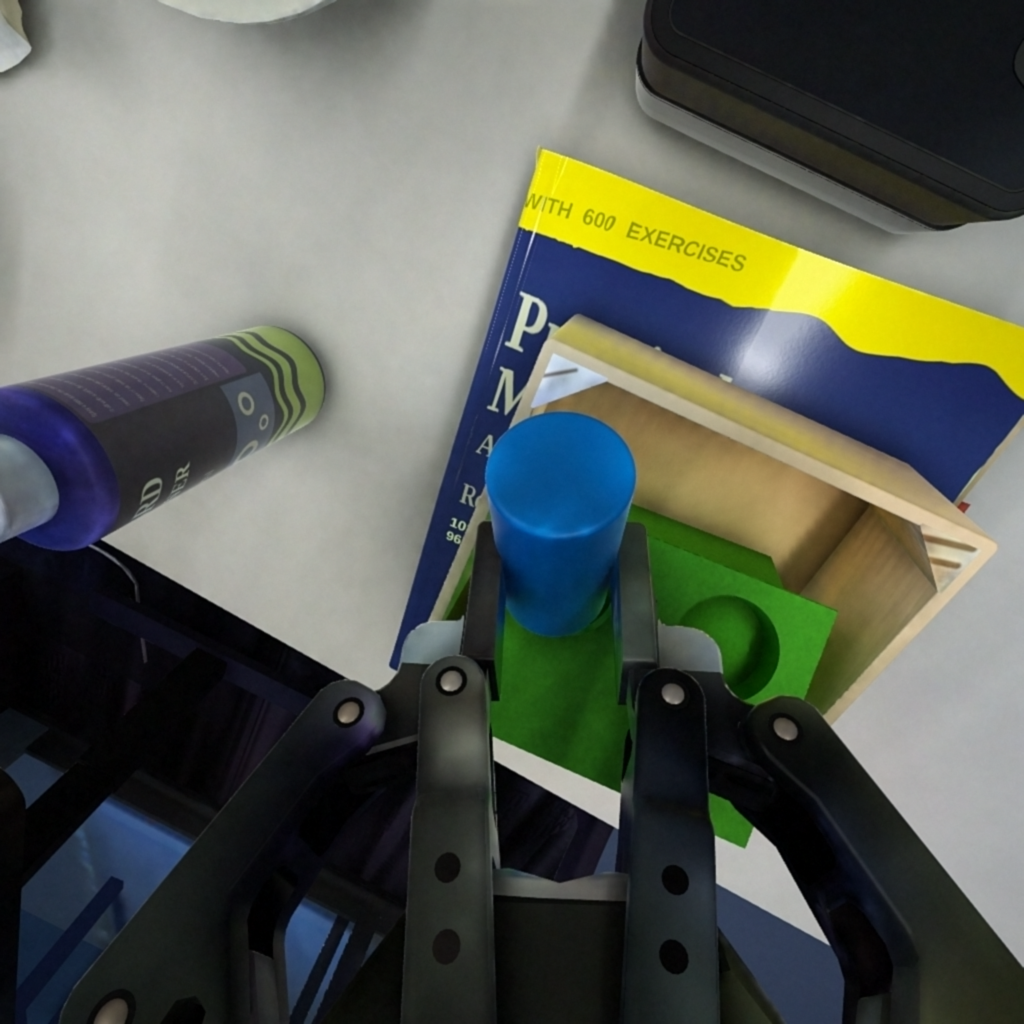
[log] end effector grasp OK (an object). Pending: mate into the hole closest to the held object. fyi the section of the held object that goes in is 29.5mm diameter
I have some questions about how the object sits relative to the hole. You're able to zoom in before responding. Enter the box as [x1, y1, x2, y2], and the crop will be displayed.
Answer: [280, 330, 700, 750]
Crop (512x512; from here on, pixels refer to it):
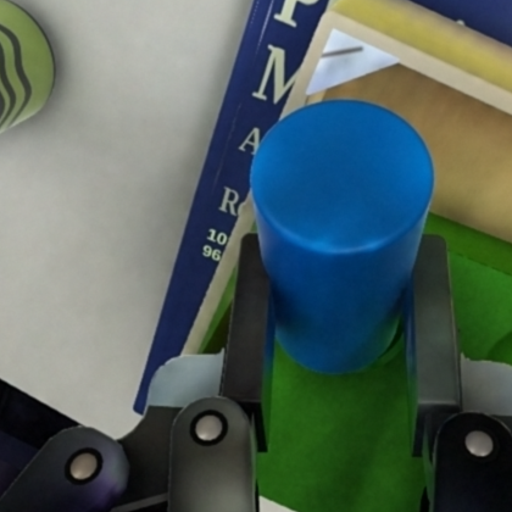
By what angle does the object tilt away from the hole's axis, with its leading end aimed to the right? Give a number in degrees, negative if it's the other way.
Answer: -1
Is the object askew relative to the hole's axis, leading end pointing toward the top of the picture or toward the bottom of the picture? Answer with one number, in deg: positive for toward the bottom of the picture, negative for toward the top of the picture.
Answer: 26
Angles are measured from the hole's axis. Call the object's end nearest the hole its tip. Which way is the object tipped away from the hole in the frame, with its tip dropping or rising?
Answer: dropping
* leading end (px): (334, 312)
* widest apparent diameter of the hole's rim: 127 px
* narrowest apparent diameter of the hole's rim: 125 px
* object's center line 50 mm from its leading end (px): (339, 199)
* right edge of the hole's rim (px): (415, 309)
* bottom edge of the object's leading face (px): (335, 375)
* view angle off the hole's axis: 4°
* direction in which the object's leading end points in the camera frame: [0.05, 0.49, 0.87]
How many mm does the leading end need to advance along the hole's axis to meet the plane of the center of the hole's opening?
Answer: Can't tell exactly from nearly end-on: about 0 to 18 mm. A side view would help.
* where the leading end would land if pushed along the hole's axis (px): (334, 311)
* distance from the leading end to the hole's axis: 4.1 mm
